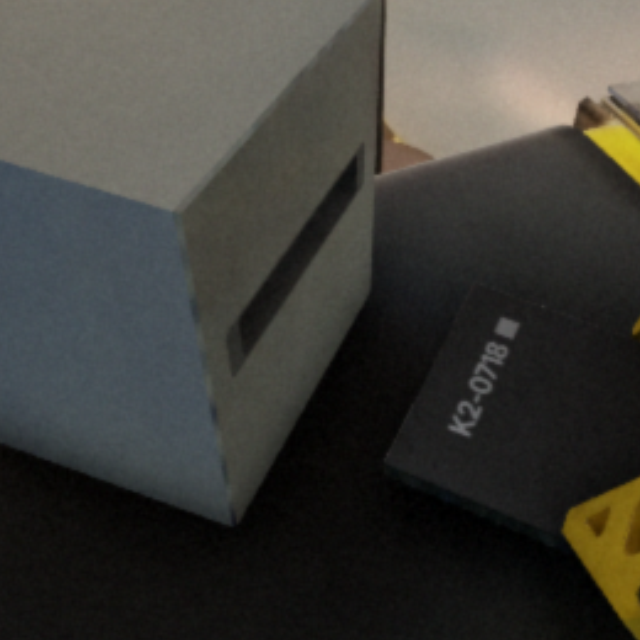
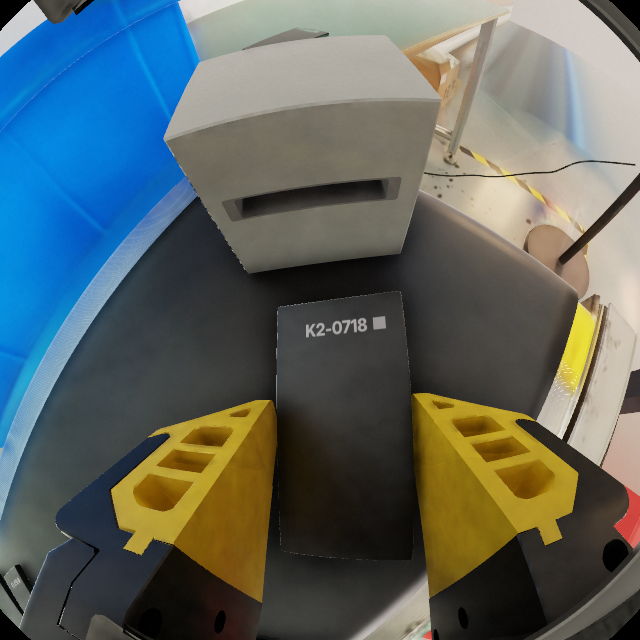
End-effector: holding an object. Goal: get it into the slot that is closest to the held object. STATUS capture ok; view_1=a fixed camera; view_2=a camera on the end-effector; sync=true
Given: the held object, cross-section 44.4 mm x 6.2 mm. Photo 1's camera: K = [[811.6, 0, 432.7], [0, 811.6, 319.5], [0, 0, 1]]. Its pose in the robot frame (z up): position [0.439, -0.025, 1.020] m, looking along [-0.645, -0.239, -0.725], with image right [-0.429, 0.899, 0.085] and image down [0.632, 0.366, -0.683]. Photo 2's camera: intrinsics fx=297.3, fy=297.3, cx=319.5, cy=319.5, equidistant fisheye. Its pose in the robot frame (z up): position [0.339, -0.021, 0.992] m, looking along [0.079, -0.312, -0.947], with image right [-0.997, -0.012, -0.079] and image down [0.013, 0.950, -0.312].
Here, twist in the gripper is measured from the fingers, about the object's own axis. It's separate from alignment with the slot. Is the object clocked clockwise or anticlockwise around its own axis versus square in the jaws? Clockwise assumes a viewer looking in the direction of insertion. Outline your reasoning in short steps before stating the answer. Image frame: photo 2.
Across its leading end, its midline runs from (280, 309) to (401, 293)
Square in the fingers, that would run from (276, 304) to (400, 298)
So it's rolled about 13° anticlockwise
Final answer: Anticlockwise
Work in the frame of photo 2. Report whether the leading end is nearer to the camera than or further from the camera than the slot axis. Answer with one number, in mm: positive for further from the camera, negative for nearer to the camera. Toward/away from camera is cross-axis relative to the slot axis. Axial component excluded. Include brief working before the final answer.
Photo 2: leading end at (338, 301), slot at (312, 197)
Photo 1: leading end at (431, 373), slot at (305, 247)
Let g be the gap along the axis, d the offset away from photo 2's camera, and s the offset to the right in photo 2
s ≈ 3.7 mm
In photo 2 it looks 36.9 mm out along the axis: 0.74 g + 0.67 d - 0.02 s = 36.9
In photo 1 it looks 16.8 mm across the axis (down is positive): 0.7 d - 0.71 s = 16.8
Solving: g = 24.8 mm, d = 27.8 mm
Final answer: 27.8
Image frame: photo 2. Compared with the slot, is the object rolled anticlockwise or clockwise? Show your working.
Across its leading end, its midline runs from (280, 309) to (401, 293)
Matched to the slot, that would run from (276, 304) to (400, 298)
So it's rolled about 13° anticlockwise
Final answer: Anticlockwise
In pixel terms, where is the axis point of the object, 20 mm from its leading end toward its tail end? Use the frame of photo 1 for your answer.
(525, 409)
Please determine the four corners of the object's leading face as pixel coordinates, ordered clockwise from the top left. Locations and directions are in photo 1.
(474, 280), (473, 296), (383, 475), (382, 463)
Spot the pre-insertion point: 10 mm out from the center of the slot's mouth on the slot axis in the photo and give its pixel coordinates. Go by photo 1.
(358, 263)
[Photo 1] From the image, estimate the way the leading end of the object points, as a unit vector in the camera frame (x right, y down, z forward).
[-0.91, -0.34, 0.22]
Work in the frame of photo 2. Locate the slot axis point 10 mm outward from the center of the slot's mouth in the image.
(315, 221)
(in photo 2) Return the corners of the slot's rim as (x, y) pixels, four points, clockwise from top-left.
(233, 200), (389, 179), (386, 198), (242, 218)
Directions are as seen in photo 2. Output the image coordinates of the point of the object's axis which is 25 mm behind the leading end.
(341, 372)
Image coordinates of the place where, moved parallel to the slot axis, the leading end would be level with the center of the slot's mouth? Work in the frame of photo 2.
(329, 243)
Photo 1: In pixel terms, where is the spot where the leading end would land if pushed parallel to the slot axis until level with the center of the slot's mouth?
(317, 337)
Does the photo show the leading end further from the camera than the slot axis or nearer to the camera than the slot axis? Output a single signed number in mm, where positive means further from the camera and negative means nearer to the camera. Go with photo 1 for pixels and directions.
23.3
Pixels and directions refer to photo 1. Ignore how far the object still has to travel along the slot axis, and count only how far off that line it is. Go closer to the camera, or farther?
Closer.
